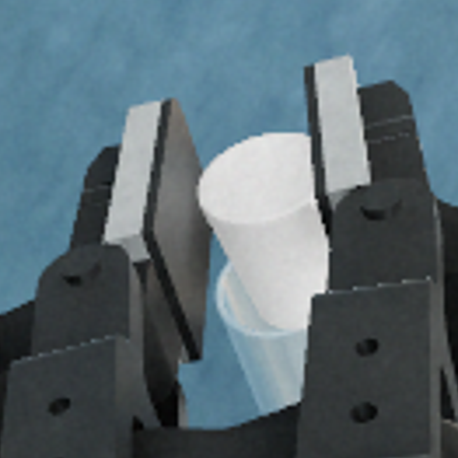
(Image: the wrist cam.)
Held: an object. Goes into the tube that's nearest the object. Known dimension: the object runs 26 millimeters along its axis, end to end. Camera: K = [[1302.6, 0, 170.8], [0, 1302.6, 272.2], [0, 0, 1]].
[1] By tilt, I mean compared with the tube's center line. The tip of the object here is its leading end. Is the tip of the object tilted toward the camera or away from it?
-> toward
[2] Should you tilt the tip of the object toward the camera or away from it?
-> away
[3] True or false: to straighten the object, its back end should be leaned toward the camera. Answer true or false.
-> true
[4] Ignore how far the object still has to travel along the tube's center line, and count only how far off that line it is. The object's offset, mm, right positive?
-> 4 mm
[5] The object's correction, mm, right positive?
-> -4 mm
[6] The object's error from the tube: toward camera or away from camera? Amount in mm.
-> Toward camera, 8 mm.
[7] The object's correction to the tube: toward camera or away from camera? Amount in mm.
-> Away from camera, 8 mm.
